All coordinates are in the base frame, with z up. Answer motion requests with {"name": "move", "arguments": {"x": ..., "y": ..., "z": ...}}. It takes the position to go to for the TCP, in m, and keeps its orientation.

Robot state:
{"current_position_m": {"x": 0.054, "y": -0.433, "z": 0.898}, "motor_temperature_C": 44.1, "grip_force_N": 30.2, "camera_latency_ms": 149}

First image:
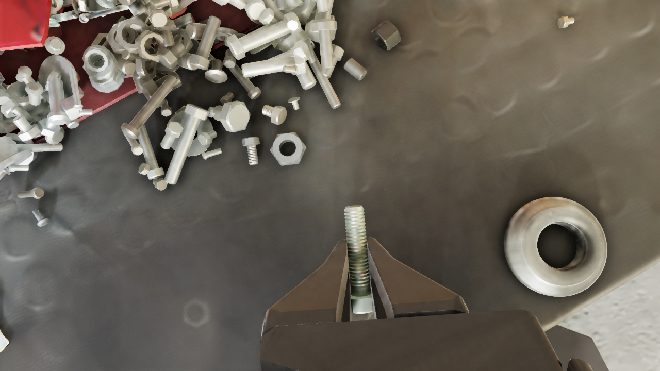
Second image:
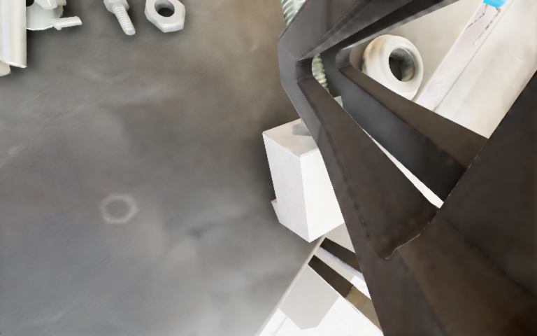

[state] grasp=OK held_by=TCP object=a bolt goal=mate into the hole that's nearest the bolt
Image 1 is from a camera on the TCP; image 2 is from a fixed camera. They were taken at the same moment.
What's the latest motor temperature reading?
44.1 C
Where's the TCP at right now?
{"x": 0.054, "y": -0.433, "z": 0.898}
